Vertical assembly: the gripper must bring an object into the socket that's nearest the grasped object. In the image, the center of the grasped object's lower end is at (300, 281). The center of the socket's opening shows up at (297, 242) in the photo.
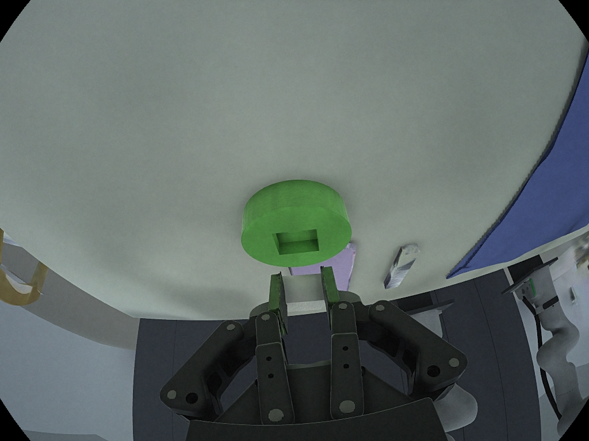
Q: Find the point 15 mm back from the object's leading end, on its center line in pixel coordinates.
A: (302, 299)

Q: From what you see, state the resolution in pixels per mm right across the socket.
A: 1.3

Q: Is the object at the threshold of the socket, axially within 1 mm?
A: No

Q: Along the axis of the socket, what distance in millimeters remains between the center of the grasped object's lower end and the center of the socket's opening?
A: 30 mm

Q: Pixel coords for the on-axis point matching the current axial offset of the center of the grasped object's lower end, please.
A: (300, 276)

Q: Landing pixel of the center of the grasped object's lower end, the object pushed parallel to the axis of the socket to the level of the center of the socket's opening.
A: (297, 248)

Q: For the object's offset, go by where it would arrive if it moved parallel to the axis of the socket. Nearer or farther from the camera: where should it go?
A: nearer

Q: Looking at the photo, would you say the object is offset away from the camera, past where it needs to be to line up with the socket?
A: Yes

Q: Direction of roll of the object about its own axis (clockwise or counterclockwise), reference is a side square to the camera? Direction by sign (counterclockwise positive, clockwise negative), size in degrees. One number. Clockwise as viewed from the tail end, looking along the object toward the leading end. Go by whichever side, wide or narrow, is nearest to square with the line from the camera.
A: -7

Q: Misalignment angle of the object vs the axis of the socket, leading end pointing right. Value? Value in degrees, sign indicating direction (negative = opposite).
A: -1

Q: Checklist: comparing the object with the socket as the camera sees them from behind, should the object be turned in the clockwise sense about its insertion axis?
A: No

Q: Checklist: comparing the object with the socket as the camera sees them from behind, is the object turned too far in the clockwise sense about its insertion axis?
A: Yes

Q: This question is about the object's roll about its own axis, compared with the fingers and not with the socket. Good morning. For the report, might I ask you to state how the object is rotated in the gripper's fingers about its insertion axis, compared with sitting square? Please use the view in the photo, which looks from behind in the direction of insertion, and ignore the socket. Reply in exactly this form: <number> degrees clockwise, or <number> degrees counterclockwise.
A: 10 degrees clockwise

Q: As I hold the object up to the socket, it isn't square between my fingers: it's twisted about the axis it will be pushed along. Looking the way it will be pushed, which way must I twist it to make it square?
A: Counterclockwise

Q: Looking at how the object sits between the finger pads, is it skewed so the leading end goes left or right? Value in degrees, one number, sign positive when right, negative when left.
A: 0
